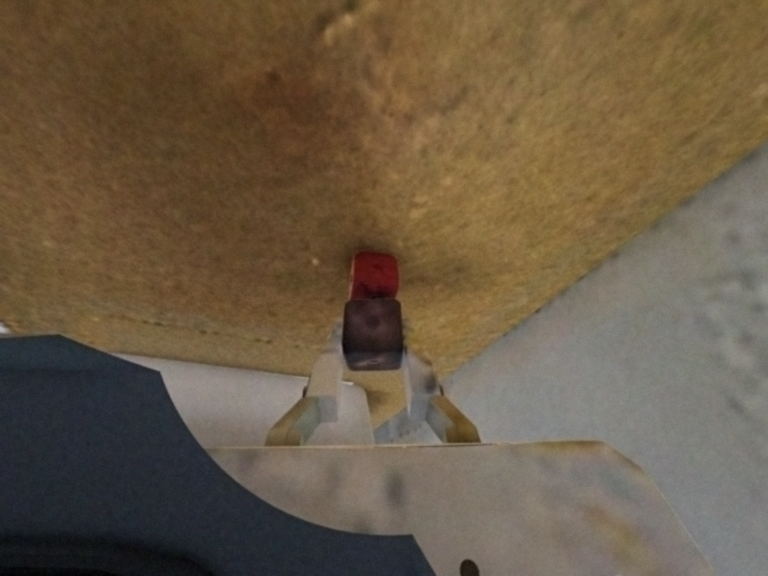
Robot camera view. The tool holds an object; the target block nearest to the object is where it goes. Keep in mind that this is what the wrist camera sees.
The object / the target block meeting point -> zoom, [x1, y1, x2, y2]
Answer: [270, 250, 430, 410]
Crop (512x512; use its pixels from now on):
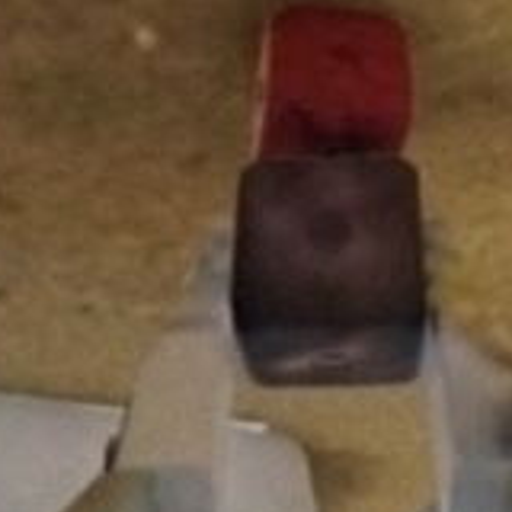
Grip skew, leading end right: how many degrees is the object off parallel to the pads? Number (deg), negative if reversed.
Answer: 0
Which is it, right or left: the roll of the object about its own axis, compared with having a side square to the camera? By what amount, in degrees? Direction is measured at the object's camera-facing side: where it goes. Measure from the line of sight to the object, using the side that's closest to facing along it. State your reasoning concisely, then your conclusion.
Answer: Across its leading end, its midline runs from [249, 199] to [413, 195]
Square to the camera, that would run from [249, 197] to [413, 196]
So it's rolled about 2° left
Answer: 2° left
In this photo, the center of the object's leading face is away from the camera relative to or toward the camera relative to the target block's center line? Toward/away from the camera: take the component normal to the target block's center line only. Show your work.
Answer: Leading end at [331, 197], target block at [331, 156]
Gap along the axis ≈ 15.0 mm
Pushed straight on, it lands at [330, 141]
Its miss has a component of 14.7 px toward the camera
Scale that way ≈ 2.75 px/mm
Offset = 14.7 / 2.75 = 5.3 mm
Answer: Toward
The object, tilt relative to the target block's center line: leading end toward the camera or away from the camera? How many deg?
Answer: 4° toward
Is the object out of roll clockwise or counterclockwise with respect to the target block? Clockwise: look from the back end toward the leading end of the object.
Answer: Counterclockwise
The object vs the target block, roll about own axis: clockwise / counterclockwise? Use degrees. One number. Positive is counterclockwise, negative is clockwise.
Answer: 12
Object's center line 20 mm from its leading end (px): [331, 283]
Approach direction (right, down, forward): [-0.04, -0.77, 0.64]
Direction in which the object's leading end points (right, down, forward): [-0.02, -0.81, 0.58]
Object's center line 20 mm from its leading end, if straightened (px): [333, 280]
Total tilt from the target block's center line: 4°
